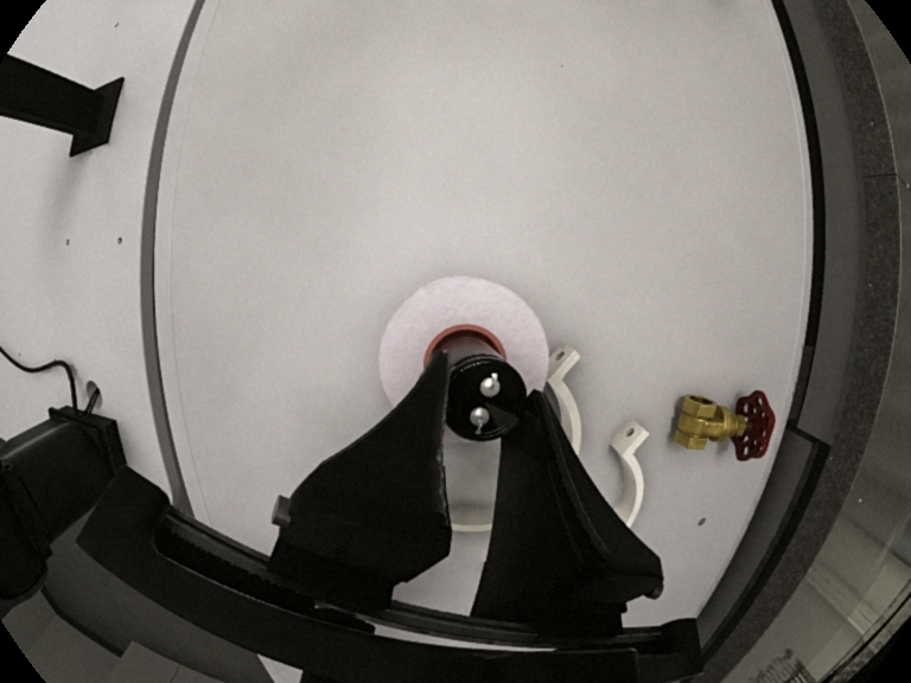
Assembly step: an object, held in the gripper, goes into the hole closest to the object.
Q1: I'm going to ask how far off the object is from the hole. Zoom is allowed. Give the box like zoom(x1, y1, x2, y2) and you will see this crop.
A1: zoom(390, 310, 520, 440)
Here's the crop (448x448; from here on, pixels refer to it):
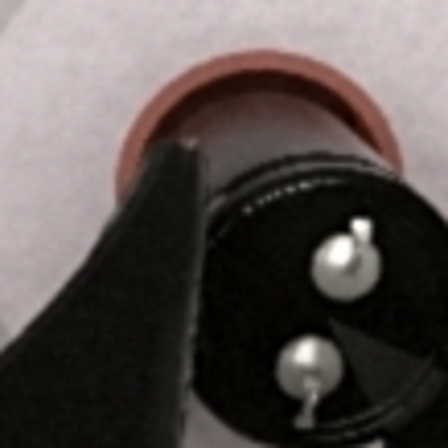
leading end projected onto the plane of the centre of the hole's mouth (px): (257, 193)
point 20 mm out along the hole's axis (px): (275, 239)
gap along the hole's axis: 3.8 mm
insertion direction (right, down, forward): [-0.05, -0.19, 0.98]
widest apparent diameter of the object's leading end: 227 px
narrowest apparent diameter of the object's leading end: 215 px
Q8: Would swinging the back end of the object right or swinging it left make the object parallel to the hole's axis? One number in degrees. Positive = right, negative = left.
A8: -3.8
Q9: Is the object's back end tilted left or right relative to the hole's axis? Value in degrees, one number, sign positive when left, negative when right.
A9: -3.8
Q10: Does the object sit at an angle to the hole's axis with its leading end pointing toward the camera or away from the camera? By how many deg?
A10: 0.0 degrees
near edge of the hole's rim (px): (224, 74)
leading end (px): (259, 201)
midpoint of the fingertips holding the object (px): (315, 277)
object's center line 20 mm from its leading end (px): (285, 246)
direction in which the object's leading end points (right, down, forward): [-0.12, -0.17, 0.98]
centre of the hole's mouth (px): (261, 193)
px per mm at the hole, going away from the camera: 7.6
